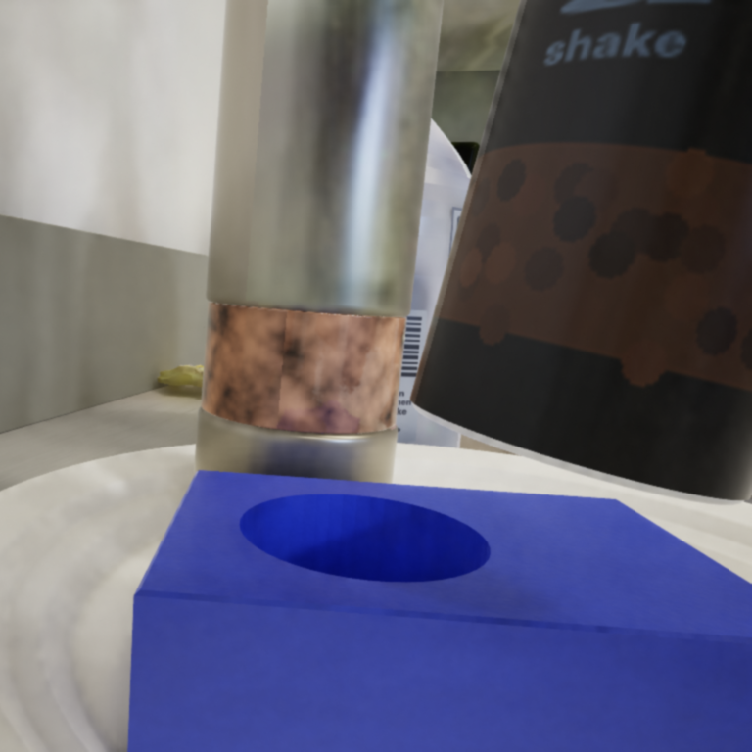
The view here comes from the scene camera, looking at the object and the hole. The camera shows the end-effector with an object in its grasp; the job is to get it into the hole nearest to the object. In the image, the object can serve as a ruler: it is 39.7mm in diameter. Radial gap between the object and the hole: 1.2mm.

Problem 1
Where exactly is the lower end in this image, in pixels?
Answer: [562, 447]
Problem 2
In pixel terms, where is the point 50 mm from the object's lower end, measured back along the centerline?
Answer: [687, 45]
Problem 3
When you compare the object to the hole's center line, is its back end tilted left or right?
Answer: Right
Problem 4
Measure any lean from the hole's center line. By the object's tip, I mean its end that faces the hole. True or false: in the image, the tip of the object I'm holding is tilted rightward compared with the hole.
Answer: False
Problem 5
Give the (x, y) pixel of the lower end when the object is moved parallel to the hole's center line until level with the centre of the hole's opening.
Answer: [543, 613]
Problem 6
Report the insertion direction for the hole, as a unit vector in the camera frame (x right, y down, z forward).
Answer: [-0.06, 0.99, 0.12]
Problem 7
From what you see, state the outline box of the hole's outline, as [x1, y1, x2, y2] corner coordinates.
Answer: [239, 494, 490, 581]
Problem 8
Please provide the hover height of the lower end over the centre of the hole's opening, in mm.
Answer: 22.3 mm
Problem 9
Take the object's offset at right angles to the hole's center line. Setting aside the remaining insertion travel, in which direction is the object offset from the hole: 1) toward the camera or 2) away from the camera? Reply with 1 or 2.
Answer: 1
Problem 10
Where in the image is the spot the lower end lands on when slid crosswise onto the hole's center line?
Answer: [371, 403]
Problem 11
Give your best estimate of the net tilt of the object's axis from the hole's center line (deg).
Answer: 10 degrees
